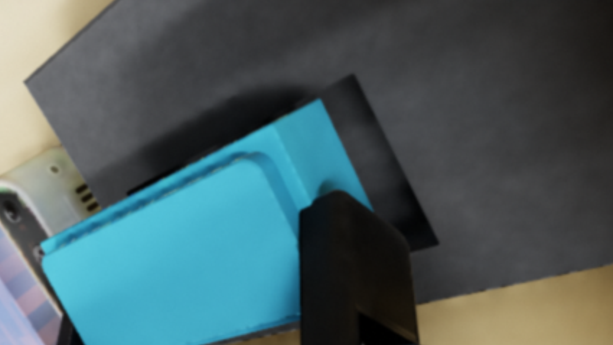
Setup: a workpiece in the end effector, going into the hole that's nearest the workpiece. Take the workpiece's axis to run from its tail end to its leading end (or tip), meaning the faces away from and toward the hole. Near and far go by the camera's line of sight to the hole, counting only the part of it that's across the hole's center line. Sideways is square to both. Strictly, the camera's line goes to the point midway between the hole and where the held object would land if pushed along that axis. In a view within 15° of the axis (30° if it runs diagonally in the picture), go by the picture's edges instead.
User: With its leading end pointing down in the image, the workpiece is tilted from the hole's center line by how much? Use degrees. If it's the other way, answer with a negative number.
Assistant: 3
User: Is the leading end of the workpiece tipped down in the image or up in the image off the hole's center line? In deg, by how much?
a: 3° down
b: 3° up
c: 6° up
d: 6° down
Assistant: a
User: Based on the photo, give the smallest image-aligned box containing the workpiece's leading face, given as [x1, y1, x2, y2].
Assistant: [96, 97, 396, 327]
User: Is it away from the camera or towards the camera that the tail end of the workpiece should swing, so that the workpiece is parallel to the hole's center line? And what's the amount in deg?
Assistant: Away, 5°
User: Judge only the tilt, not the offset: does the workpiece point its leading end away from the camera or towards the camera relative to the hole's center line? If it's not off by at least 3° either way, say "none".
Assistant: Away
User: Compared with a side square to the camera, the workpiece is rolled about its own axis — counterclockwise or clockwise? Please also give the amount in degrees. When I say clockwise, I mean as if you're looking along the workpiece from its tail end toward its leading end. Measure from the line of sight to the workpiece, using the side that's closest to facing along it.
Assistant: Clockwise, 12°
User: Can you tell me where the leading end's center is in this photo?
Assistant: (225, 232)
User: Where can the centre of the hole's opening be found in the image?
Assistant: (260, 214)
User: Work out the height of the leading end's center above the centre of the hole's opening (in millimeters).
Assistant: 12.3 mm
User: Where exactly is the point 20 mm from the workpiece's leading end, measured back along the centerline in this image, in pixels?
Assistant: (172, 271)
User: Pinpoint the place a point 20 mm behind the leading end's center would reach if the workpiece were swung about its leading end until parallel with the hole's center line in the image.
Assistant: (171, 280)
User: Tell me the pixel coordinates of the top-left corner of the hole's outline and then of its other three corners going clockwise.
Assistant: (125, 192), (353, 72), (440, 244), (197, 310)
